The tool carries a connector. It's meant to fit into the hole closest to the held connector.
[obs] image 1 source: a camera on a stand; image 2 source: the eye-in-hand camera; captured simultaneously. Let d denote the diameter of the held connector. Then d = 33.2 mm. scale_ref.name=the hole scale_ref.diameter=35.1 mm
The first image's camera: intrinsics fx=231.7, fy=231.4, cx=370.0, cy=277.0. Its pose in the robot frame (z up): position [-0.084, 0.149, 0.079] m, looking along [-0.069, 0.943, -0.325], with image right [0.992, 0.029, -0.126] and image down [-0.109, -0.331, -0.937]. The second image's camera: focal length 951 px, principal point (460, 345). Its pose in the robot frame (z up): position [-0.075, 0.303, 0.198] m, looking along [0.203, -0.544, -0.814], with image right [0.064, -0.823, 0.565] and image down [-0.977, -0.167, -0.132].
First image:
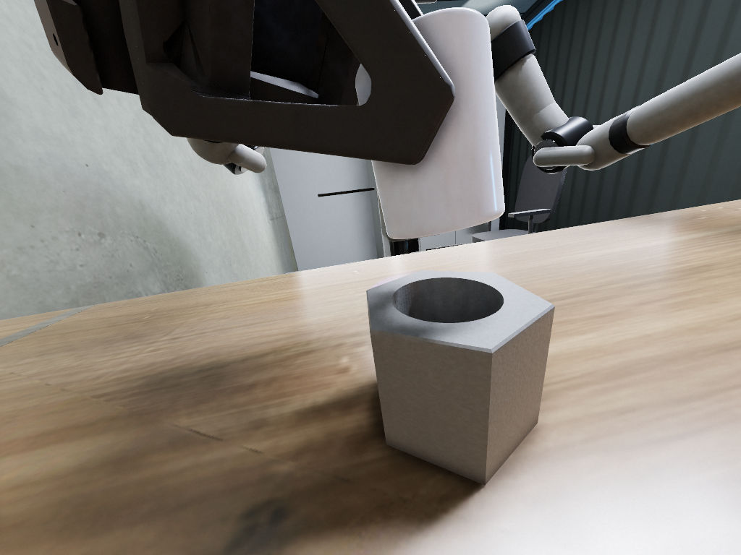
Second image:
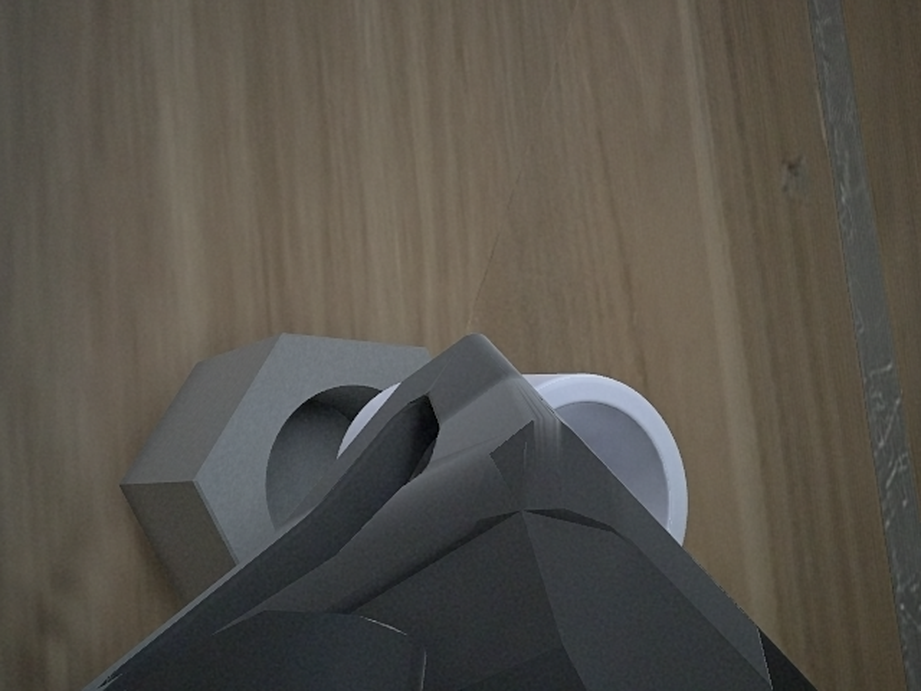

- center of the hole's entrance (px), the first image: (443, 295)
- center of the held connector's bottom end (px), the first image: (442, 226)
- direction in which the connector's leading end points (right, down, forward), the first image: [0.23, 0.94, 0.25]
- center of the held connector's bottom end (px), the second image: (427, 480)
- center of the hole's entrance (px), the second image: (357, 482)
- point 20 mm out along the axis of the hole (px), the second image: (415, 480)
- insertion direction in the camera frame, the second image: [-0.57, 0.13, 0.81]
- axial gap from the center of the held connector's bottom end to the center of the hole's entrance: 23 mm
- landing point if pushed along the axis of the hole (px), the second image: (358, 482)
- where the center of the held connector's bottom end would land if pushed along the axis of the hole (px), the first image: (443, 295)
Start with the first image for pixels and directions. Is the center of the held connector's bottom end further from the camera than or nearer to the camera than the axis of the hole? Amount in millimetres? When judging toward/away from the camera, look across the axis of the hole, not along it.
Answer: 0 mm
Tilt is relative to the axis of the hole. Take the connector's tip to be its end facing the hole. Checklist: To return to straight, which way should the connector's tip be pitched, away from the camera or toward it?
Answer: The tip should be pitched 2° away from the camera.
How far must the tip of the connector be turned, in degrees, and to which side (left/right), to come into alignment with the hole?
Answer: 7 degrees, left
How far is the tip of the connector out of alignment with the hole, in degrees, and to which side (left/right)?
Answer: 7 degrees, right
